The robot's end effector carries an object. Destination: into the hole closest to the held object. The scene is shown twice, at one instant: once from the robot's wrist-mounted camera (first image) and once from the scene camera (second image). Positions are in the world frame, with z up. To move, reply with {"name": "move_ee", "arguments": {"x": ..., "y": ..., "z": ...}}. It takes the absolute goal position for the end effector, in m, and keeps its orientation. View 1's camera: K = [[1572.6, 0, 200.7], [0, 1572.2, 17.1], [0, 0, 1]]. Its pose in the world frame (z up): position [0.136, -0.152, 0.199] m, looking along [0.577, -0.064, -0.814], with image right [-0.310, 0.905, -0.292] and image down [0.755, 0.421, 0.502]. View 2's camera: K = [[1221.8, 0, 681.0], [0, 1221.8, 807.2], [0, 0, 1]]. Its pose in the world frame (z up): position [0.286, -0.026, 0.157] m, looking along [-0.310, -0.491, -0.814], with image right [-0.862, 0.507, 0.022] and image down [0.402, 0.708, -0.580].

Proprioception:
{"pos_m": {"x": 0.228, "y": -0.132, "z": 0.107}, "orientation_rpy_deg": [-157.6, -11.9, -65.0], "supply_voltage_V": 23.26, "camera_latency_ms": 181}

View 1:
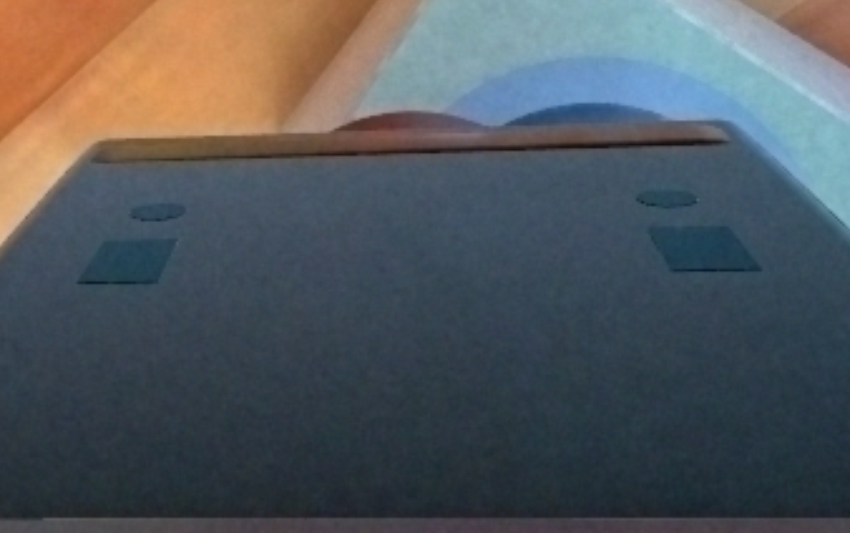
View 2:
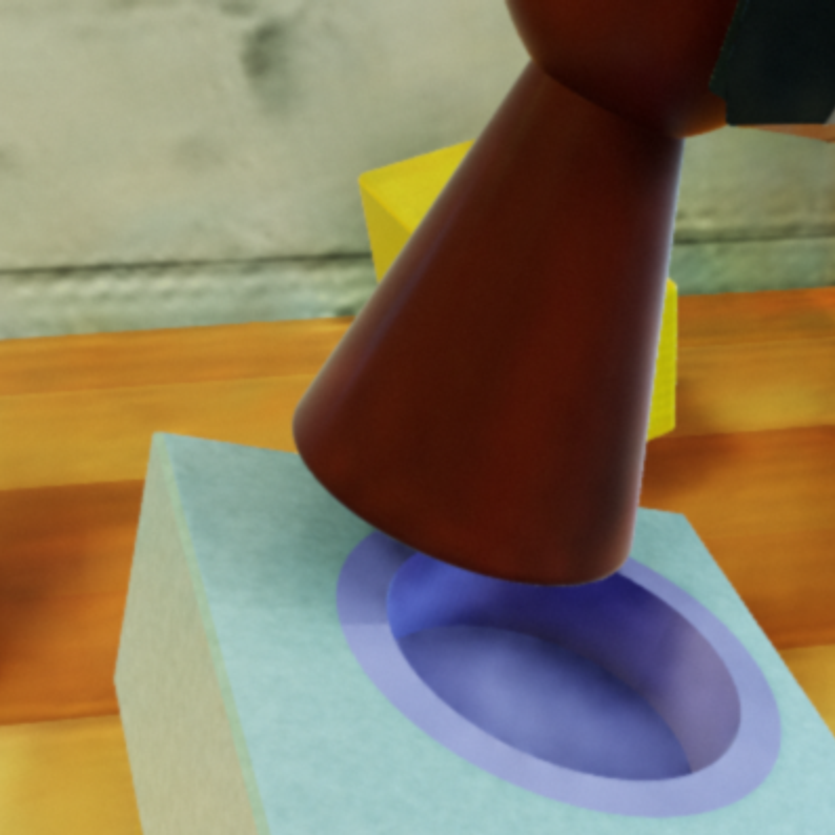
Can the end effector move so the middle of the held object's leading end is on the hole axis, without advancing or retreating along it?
{"name": "move_ee", "arguments": {"x": 0.222, "y": -0.113, "z": 0.104}}
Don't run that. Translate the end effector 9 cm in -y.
{"name": "move_ee", "arguments": {"x": 0.228, "y": -0.222, "z": 0.107}}
